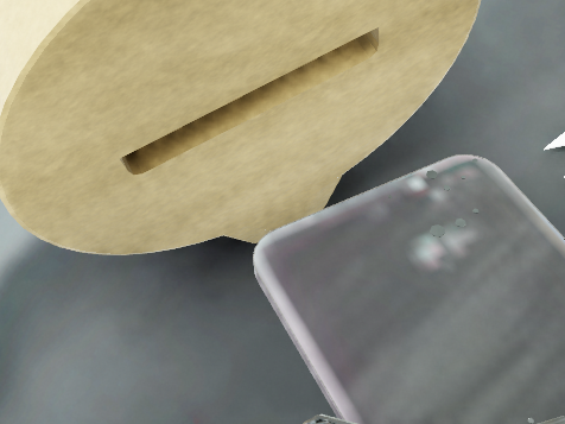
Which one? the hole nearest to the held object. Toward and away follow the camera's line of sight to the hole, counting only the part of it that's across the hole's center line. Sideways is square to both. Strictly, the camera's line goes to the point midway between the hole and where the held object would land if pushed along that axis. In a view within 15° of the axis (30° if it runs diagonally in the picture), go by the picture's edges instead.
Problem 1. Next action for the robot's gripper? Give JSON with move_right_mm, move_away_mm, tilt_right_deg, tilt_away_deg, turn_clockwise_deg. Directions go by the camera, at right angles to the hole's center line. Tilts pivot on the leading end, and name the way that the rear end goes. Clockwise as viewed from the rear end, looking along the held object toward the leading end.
{"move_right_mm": -12.5, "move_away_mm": -20.1, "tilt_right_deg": -4, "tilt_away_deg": 7, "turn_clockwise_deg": -12}
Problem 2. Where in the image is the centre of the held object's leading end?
(362, 200)
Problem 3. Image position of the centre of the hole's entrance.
(252, 104)
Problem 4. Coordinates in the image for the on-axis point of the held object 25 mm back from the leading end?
(410, 265)
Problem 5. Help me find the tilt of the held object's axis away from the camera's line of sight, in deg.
60.4
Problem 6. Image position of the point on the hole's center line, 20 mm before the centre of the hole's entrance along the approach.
(283, 156)
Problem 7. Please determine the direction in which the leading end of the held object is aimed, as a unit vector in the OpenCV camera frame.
[-0.39, -0.66, 0.64]
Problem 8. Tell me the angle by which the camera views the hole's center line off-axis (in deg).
58.4
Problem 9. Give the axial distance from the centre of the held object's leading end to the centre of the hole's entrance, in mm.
35
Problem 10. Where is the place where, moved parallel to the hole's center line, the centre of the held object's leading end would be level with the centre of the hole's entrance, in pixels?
(305, 111)
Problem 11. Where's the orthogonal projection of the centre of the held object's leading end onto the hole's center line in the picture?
(309, 198)
